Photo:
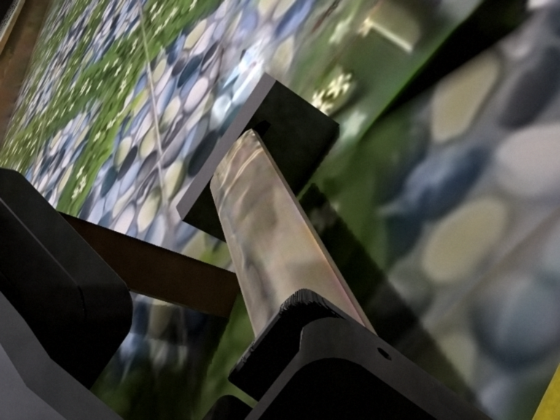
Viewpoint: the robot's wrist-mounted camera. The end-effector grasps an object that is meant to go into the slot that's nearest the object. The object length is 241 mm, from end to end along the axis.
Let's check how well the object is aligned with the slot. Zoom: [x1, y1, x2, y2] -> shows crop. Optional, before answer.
[180, 70, 390, 280]
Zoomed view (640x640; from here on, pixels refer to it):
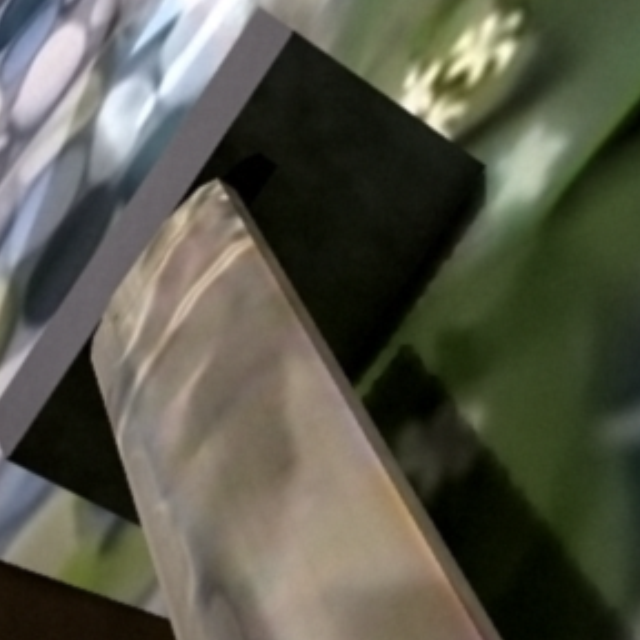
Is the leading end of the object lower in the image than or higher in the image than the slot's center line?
lower
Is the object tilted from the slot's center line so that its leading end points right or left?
right
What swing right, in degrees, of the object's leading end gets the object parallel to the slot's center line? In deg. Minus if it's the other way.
-7
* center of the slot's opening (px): (196, 247)
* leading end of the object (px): (154, 269)
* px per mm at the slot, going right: 4.6
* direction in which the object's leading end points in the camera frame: [-0.21, -0.41, 0.89]
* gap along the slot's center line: 4.1 mm
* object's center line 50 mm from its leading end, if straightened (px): (225, 359)
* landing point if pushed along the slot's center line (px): (149, 263)
